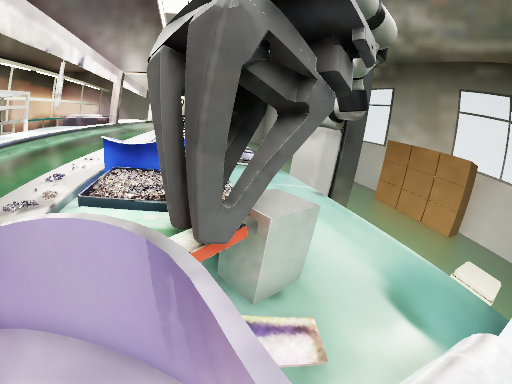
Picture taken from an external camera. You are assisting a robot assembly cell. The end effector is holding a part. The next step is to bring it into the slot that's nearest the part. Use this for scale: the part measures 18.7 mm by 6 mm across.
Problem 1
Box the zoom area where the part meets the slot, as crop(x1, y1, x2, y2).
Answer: crop(170, 140, 290, 260)
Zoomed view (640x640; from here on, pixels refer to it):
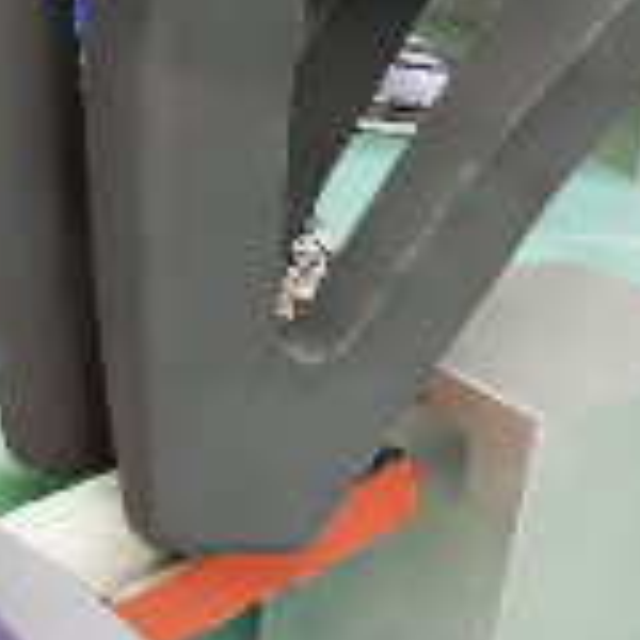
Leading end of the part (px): (341, 456)
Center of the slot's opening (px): (387, 426)
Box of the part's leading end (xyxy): [270, 401, 421, 516]
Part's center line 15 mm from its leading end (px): (201, 523)
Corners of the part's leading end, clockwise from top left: (270, 401), (413, 450), (421, 516), (279, 461)
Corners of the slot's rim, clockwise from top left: (323, 349), (473, 434), (459, 511), (314, 419)
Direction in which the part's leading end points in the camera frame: [0.68, -0.27, 0.68]
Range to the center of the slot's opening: 10.2 cm
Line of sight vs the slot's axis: 50.7 deg
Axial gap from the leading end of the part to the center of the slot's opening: 3.4 mm
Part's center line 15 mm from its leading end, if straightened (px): (193, 489)
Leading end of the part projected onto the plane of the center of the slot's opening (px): (371, 449)

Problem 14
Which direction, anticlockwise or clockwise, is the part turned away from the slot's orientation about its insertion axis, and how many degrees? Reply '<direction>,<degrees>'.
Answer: anticlockwise,9.7

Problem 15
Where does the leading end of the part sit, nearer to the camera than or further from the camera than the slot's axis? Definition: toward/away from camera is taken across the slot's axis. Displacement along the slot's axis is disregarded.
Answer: Further

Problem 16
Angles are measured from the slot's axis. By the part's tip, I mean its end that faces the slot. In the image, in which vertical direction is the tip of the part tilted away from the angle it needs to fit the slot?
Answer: Up

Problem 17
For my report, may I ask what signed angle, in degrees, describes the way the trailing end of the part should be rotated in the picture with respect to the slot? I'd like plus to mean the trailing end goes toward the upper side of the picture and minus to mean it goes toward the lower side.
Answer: +10.6°
